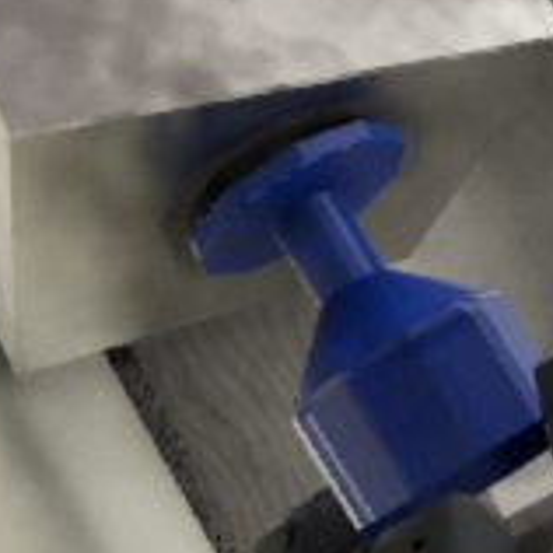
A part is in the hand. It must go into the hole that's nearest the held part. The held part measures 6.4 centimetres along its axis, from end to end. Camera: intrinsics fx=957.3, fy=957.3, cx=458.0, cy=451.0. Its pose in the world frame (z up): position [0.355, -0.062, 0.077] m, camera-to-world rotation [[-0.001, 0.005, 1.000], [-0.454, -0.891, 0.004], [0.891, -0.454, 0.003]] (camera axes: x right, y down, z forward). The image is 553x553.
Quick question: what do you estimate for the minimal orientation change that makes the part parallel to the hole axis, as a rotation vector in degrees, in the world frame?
[5, -1, -7]
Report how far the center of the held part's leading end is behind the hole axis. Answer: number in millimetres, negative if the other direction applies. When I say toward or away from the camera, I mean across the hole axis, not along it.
-9
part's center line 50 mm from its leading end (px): [436, 424]
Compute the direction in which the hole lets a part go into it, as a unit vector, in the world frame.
[0.11, 0.99, 0.00]
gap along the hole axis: 5 mm
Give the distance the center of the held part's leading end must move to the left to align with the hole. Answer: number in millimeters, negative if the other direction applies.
0
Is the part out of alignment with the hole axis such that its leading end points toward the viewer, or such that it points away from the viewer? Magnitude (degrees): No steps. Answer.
toward, 6.4°
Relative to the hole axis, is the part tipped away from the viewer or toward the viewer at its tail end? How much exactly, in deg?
away, 6.4°
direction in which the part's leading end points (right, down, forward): [-0.52, -0.85, 0.00]
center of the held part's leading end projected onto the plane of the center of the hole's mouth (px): [283, 172]
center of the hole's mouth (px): [294, 189]
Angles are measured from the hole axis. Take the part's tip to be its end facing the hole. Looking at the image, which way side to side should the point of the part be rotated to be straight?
Right
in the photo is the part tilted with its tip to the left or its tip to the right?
left
